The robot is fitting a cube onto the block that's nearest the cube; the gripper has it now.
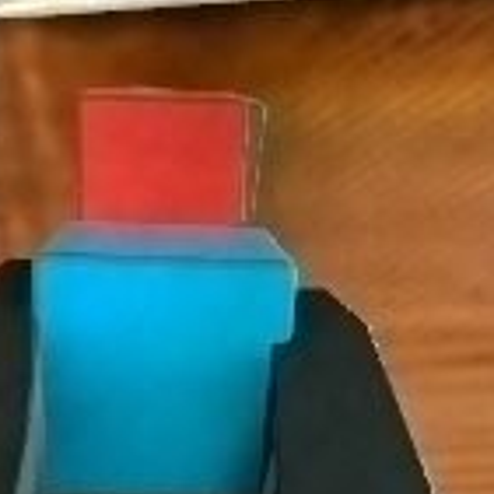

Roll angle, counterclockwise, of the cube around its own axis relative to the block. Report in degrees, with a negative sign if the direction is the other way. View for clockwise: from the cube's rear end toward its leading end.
-1.2

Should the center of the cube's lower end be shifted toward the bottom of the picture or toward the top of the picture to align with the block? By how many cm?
0.0 cm

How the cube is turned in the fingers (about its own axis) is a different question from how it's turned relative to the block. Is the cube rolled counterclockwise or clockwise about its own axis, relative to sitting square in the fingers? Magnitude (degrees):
0.6° clockwise

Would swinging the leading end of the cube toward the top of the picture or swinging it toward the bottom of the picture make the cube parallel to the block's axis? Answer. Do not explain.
up

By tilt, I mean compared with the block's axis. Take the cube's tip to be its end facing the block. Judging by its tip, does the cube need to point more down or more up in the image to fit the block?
up

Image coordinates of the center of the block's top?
(160, 269)

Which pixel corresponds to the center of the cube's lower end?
(162, 324)

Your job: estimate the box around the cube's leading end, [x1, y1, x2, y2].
[60, 220, 269, 421]

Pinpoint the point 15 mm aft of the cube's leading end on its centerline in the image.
(162, 352)

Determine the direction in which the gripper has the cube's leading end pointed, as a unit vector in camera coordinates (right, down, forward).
[-0.04, -0.28, 0.96]

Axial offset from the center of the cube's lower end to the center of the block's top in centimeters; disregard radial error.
Hard to tell when looking along the axis: roughly 2.8 to 4.5 cm. A look from the side would settle it.

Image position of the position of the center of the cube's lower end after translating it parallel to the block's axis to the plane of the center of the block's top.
(163, 270)
